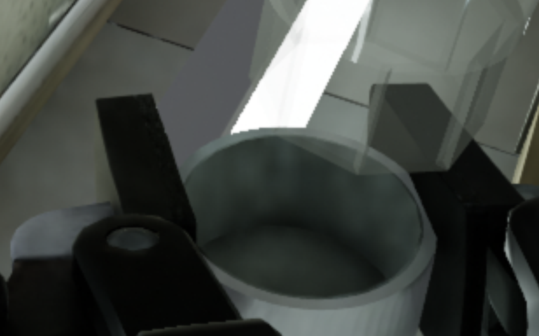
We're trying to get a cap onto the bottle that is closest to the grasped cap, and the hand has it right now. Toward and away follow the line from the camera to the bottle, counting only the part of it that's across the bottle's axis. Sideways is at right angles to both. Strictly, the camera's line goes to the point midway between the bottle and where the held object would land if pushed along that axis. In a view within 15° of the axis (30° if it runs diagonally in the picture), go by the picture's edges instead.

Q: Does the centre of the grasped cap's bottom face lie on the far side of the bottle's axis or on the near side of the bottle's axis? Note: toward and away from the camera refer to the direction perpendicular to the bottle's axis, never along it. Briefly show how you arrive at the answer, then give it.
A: Leading end at (299, 210), bottle at (363, 99)
Gap along the axis ≈ 14.3 mm
Pushed straight on, it lands at (324, 114)
Its miss has a component of 24.1 px to the near side
Scale that way ≈ 5.63 px/mm
Offset = 24.1 / 5.63 = 4.3 mm
=> Near side
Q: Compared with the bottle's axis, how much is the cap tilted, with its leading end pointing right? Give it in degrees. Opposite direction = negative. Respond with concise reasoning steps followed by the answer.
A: Leading end at (299, 210)
10 mm back along its center line: (291, 272)
If it were straight, that would be at (284, 271)
The difference has a component of 7.1 px right
At about 8.73 px/mm, that's 7.1 / 8.73 = 0.8 mm
Its rear end leans asin(0.8 / 10) = 5° that way, so its leading end points left
=> -5
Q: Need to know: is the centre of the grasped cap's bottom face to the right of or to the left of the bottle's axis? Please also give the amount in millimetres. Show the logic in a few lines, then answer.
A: Leading end at (299, 210), bottle at (363, 99)
Gap along the axis ≈ 14.3 mm
Pushed straight on, it lands at (324, 114)
Its miss has a component of 34.6 px left
Scale that way ≈ 9.58 px/mm
Offset = 34.6 / 9.58 = 3.6 mm
=> Left, 3.6 mm
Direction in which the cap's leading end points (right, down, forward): [-0.03, -0.81, -0.59]
